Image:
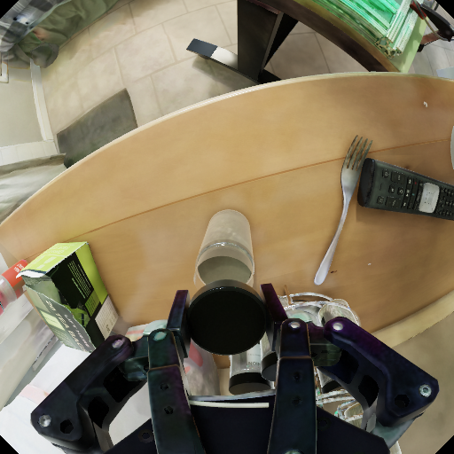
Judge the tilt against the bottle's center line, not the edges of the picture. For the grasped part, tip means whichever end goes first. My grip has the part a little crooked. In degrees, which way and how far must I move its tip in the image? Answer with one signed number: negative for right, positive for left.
-3°
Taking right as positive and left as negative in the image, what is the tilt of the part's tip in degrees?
-3°
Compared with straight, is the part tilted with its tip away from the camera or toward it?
It's tilted with its tip away from the camera.
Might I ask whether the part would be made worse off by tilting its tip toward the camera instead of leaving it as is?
No
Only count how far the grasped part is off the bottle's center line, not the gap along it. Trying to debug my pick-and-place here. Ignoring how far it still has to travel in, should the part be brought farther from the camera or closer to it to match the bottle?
Closer
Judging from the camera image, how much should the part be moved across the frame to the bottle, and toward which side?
3.8 mm toward the left
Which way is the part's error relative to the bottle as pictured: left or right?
Right
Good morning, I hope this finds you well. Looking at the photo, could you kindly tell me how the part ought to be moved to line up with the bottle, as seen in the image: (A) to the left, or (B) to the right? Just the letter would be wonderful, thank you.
A
